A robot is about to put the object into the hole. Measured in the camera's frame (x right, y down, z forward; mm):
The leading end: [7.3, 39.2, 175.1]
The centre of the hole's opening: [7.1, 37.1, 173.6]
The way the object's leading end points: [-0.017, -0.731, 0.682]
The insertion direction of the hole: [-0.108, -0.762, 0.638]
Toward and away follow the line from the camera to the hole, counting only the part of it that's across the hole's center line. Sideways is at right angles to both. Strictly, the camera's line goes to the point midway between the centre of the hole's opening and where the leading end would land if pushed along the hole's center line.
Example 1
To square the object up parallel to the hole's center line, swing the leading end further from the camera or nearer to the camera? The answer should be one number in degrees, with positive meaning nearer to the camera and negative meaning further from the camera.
4
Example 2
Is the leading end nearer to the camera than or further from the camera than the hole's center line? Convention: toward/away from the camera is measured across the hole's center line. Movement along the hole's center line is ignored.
further
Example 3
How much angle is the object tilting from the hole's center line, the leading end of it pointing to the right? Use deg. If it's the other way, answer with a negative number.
5
